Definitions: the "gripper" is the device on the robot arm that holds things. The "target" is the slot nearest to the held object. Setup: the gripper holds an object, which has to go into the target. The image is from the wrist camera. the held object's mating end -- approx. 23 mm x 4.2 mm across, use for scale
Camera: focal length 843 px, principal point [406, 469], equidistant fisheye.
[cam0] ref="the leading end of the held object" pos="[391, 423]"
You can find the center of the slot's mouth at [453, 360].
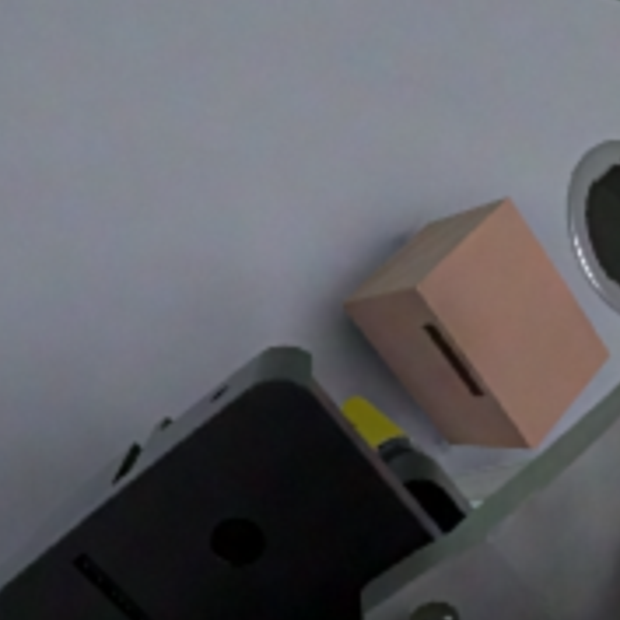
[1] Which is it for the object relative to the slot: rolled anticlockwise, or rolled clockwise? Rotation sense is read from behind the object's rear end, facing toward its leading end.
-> Anticlockwise
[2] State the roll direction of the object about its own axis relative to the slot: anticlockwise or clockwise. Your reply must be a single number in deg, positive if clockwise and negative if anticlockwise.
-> -27
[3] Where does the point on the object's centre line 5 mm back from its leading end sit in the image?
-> [378, 437]
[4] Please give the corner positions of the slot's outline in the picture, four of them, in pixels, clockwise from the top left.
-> [421, 324], [432, 322], [486, 396], [473, 396]
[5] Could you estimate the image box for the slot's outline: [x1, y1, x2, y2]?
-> [421, 322, 486, 396]
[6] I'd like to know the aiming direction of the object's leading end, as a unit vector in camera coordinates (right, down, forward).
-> [0.63, -0.70, 0.35]
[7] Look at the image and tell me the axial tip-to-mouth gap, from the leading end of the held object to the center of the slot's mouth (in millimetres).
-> 24
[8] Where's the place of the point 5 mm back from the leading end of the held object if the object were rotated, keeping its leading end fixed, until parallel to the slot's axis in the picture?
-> [378, 437]
